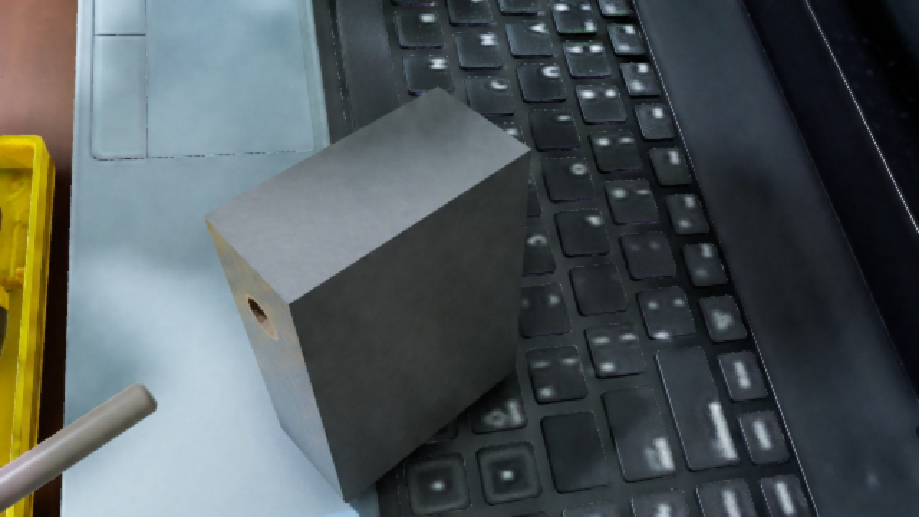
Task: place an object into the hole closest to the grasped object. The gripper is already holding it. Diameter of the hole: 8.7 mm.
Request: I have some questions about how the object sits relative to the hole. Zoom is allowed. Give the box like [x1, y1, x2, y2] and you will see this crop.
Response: [0, 107, 410, 517]
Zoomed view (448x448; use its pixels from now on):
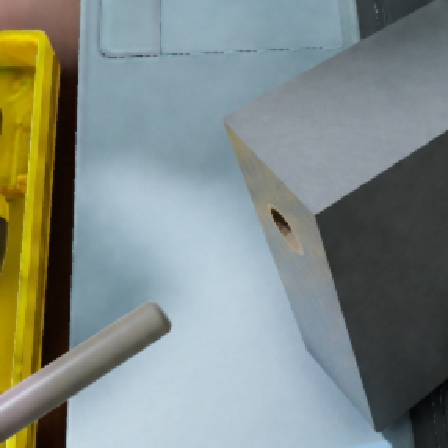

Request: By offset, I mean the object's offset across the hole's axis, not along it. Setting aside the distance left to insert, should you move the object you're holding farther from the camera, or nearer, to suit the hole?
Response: Nearer

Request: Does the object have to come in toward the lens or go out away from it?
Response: in

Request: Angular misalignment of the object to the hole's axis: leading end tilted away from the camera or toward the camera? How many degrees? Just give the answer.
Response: toward, 7 degrees

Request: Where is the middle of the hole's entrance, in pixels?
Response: (285, 229)

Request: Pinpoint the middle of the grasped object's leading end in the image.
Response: (164, 313)

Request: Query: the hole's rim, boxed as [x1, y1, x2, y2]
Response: [270, 208, 300, 250]

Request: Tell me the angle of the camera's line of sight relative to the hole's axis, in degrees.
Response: 78 degrees

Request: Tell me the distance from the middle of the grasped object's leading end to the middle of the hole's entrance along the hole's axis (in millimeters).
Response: 22.8 mm

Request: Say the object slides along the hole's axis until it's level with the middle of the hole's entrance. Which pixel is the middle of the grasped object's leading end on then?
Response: (279, 239)
